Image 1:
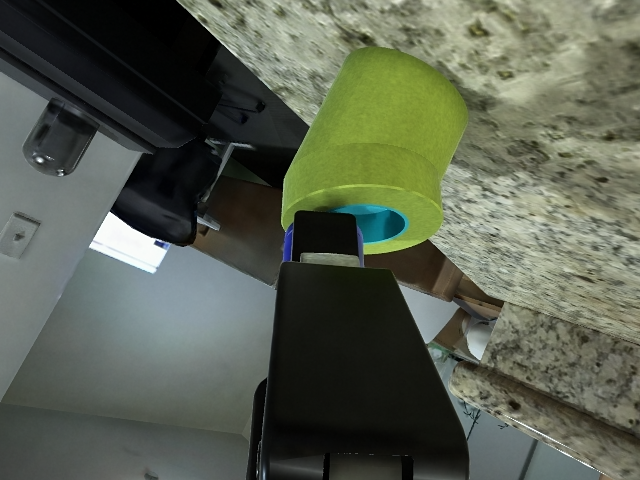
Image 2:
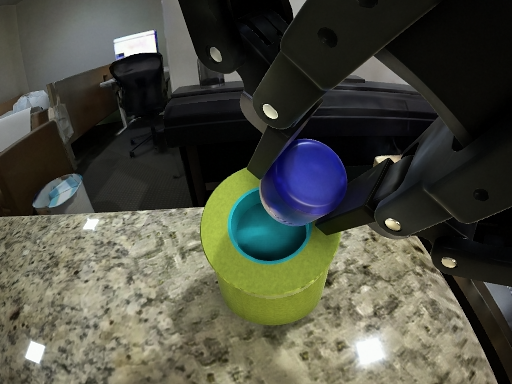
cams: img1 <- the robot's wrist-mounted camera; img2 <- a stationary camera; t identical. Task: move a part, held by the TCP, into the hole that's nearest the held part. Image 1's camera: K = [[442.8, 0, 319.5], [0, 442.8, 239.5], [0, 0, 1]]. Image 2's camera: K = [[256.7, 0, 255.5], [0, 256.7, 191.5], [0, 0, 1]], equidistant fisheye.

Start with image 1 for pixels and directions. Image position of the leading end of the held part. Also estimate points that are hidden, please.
[323, 240]
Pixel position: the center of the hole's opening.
[361, 226]
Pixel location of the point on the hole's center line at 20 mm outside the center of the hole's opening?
[361, 272]
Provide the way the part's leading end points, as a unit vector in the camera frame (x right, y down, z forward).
[0.02, -0.73, 0.68]
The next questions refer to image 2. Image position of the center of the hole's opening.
[269, 222]
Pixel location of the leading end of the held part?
[293, 191]
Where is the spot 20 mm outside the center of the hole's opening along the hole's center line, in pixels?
[267, 203]
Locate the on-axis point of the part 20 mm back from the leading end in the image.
[311, 176]
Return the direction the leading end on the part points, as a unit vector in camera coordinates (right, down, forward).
[-0.20, 0.29, 0.94]
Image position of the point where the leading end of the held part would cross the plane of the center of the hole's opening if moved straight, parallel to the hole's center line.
[292, 199]
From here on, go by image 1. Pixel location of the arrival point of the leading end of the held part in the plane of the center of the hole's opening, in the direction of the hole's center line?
[324, 221]
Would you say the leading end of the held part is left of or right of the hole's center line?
left
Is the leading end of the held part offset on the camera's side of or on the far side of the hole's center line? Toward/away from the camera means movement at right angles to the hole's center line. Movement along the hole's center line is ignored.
camera's side
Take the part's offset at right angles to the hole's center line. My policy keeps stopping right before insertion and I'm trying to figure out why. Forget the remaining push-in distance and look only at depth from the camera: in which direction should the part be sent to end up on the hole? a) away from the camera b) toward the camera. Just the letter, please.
a
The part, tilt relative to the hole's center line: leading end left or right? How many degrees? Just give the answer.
left, 1°
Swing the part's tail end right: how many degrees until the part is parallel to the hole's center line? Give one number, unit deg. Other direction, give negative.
-1
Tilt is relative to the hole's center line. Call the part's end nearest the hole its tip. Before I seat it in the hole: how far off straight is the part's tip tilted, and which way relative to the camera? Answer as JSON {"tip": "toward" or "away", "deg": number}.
{"tip": "away", "deg": 20}
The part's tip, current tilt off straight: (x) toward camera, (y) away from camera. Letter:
y
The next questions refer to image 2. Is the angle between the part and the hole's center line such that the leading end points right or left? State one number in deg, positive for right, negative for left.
-17
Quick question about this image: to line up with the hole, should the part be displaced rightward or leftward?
It should be displaced leftward.
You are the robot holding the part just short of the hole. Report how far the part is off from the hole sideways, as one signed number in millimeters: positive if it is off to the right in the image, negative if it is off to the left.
+11 mm
